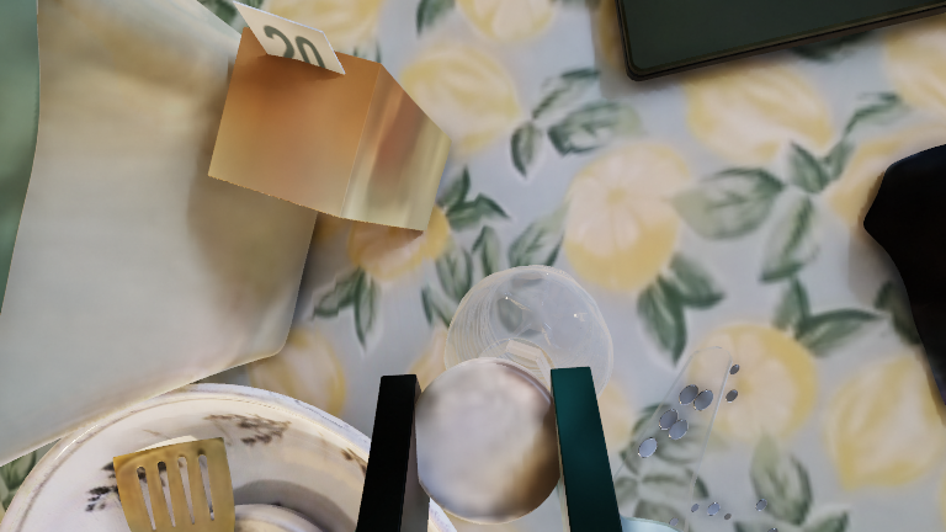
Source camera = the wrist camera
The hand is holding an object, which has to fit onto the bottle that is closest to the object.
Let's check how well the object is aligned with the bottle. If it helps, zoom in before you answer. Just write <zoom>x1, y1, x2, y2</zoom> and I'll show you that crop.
<zoom>360, 240, 640, 520</zoom>
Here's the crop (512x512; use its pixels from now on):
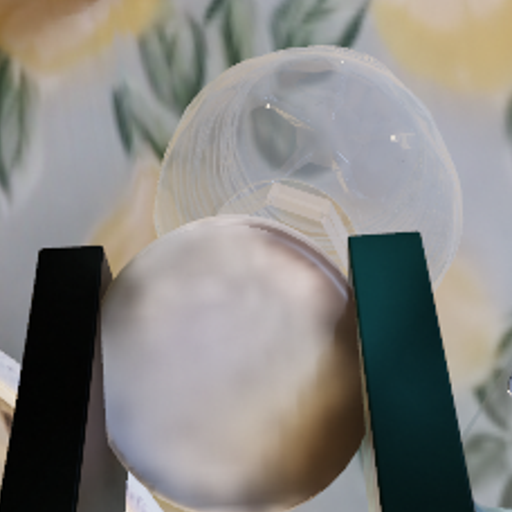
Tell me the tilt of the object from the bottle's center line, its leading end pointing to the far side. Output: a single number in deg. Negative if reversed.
9.4
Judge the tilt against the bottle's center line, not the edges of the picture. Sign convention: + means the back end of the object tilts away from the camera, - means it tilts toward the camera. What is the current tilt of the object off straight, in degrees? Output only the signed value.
-9.4
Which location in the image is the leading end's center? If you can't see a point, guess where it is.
(238, 343)
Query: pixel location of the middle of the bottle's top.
(276, 276)
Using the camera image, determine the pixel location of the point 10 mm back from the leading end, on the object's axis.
(232, 362)
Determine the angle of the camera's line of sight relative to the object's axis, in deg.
11.2°
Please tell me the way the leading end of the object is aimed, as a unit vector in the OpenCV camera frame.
[0.09, 0.12, 0.99]
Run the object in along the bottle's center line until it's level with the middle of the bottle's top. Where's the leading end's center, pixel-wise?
(264, 272)
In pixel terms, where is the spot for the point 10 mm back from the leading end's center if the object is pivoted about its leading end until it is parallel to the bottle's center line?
(225, 377)
